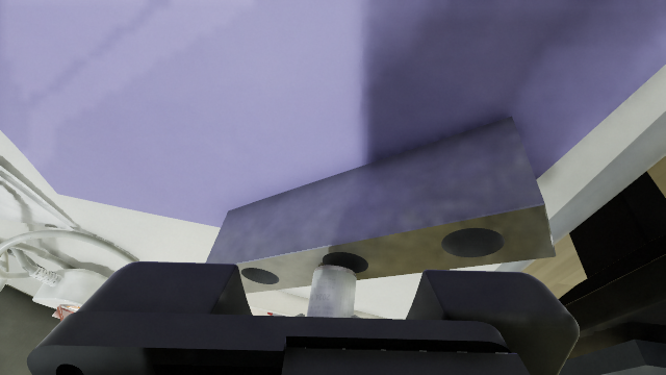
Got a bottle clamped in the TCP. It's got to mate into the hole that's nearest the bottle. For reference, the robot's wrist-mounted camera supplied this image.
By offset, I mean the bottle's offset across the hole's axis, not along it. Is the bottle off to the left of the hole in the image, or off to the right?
It's off to the left.
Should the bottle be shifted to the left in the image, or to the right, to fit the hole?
It should be shifted to the right.
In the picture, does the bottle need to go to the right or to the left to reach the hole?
It needs to go to the right.
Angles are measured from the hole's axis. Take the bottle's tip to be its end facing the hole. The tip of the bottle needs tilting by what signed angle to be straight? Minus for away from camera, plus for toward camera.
-6°
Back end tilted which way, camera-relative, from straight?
Away from the camera.
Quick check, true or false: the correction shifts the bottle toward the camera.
True
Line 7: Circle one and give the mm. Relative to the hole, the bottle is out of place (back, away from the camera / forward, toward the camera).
Back, away from the camera, 8.1 mm
